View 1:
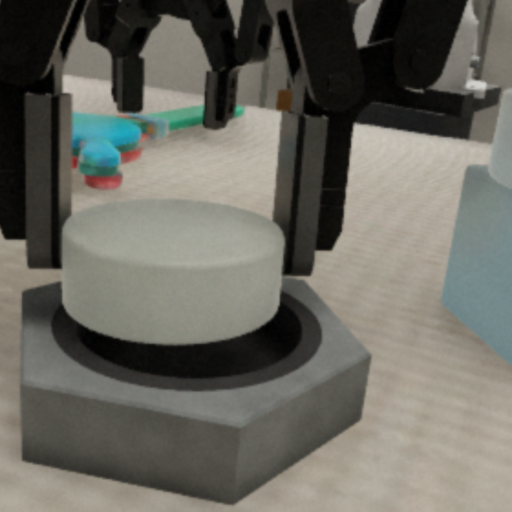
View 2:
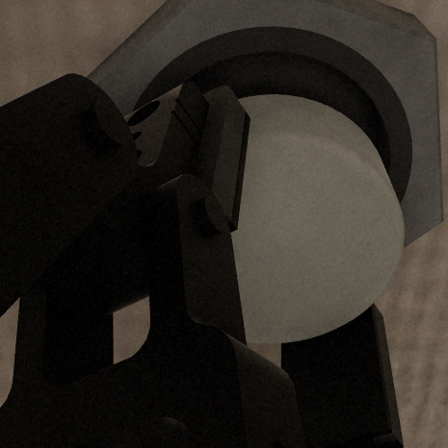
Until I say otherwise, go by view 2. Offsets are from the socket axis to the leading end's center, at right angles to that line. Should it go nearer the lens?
Yes
